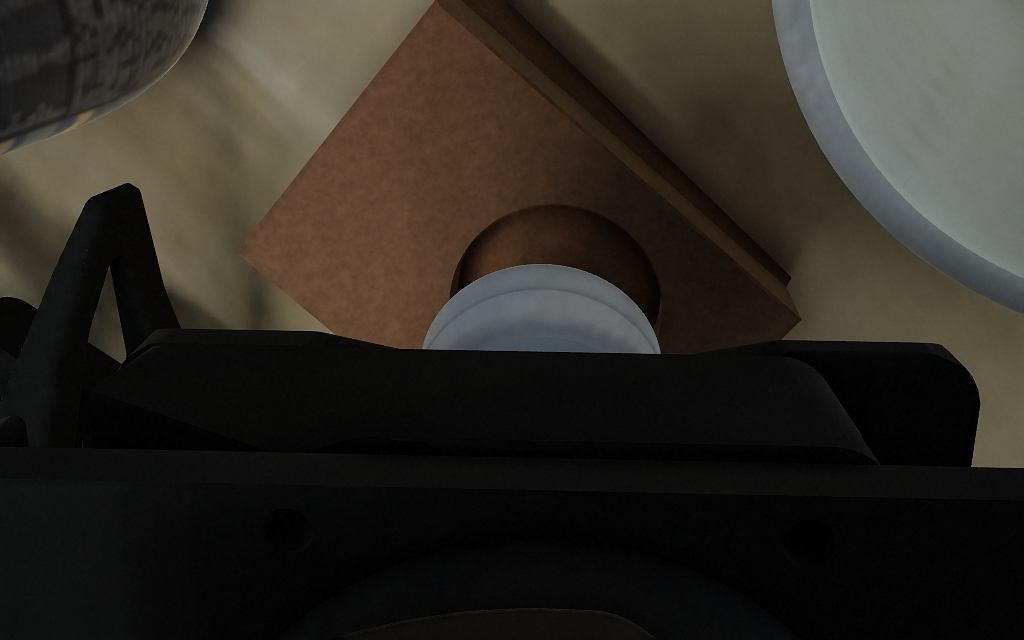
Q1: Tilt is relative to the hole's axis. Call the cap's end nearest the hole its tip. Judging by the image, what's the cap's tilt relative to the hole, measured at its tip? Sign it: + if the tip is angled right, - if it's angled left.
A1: -7°

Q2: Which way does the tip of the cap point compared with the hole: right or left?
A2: Left

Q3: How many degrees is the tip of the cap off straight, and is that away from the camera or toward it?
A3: 9°, toward the camera

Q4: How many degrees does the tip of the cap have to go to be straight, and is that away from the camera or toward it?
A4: 9°, away from the camera

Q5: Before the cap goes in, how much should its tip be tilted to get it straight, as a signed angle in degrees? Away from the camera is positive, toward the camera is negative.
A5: +9°
